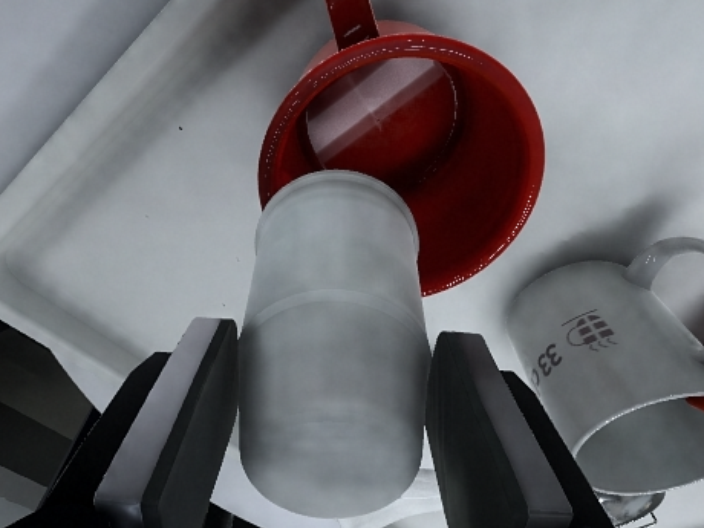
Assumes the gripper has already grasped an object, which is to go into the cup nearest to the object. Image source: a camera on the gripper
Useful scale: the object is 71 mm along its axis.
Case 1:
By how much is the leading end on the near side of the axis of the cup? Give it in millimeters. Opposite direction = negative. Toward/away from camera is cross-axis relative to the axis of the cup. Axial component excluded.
-0.2

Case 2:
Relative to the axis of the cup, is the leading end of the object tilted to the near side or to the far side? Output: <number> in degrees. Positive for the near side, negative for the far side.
-3
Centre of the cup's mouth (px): [399, 196]
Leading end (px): [336, 247]
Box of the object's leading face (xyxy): [256, 169, 417, 311]
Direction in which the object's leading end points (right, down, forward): [0.02, -0.56, 0.83]
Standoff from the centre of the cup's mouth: 26.4 mm
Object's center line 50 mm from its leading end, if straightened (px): [334, 387]
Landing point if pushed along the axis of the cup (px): [337, 205]
